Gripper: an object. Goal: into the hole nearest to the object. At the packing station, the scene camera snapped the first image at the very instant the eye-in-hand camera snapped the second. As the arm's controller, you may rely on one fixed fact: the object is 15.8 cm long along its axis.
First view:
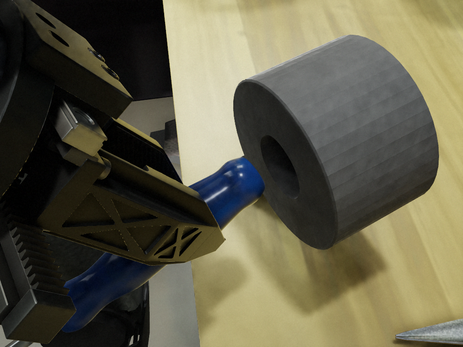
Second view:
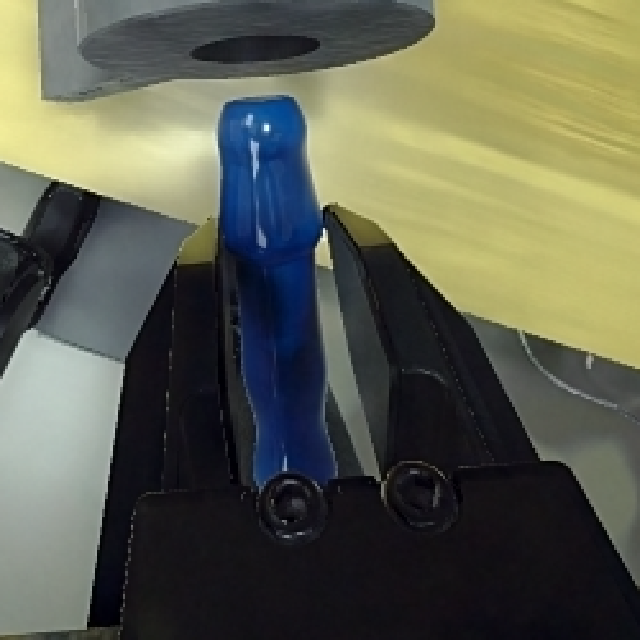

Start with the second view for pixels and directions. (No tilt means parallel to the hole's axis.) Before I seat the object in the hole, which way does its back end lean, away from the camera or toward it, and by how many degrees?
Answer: Away from the camera, by 12 degrees.
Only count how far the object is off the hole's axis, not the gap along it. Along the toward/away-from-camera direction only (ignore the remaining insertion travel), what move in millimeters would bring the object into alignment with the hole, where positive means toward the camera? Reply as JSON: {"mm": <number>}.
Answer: {"mm": -3.9}
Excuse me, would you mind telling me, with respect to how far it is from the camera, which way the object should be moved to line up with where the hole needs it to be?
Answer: Farther from the camera
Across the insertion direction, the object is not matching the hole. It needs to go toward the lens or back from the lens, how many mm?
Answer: Back from the lens, 3.9 mm.
